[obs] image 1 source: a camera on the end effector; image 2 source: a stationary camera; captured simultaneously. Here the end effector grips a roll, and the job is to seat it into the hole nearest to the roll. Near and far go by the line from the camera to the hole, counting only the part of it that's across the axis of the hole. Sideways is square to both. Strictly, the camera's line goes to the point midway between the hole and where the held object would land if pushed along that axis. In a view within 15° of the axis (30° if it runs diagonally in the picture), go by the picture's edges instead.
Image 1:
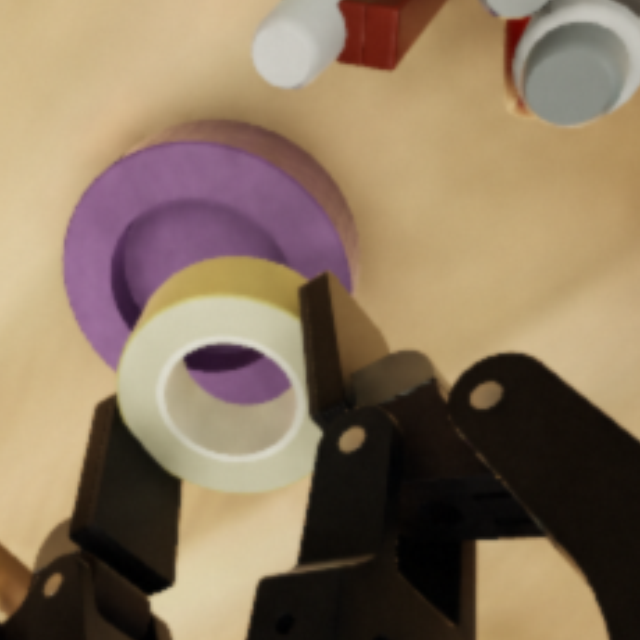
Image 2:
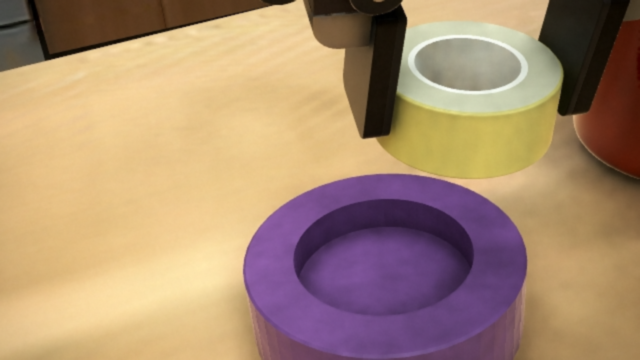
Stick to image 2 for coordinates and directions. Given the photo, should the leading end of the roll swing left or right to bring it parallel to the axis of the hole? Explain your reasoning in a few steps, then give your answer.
Leading end at x=460, y=126
10 mm back along its center line: x=464, y=92
If it were straight, that would be at x=460, y=91
The difference has a component of 3.6 px right
At about 4.14 px/mm, that's 3.6 / 4.14 = 0.9 mm
Its tail end leans asin(0.9 / 10) = 5° that way, so its leading end points left
So: right
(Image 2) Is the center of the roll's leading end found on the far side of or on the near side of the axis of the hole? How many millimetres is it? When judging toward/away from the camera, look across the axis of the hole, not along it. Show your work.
Image 2: leading end at x=460, y=126, hole at x=382, y=252
Image 1: leading end at x=241, y=354, hole at x=199, y=289
Let g be the gap along the axis, d the offset away from image 2's camera, and s the offset to the right in image 2
s ≈ 21.6 mm
In image 2 it looks 30.4 mm out along the axis: 0.77 g + 0.64 d - 0.04 s = 30.4
In image 1 it looks 6.7 mm out along the axis: 0.49 g - 0.55 d - 0.67 s = 6.7
Solving: g = 41.7 mm, d = -1.3 mm
So: 1.3 mm to the near side
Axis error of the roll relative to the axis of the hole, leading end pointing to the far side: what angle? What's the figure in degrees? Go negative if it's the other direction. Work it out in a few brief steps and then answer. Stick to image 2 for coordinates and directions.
Leading end at x=460, y=126
10 mm back along its center line: x=464, y=92
If it were straight, that would be at x=460, y=91
The difference has a component of 0.7 px to the near side
At about 2.03 px/mm, that's 0.7 / 2.03 = 0.3 mm
Its tail end leans asin(0.3 / 10) = 2° that way, so its leading end points to the far side
So: 2
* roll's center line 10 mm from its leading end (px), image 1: x=235, y=379
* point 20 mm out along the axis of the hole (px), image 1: x=178, y=323
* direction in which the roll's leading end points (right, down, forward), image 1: [0.19, -0.45, 0.87]
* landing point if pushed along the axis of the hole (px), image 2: x=460, y=253
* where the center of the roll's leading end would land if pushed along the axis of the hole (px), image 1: x=277, y=275
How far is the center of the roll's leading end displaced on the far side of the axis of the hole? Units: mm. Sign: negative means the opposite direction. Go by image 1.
-14.7
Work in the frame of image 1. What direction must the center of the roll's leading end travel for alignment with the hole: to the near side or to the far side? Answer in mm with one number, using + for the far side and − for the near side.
14.7
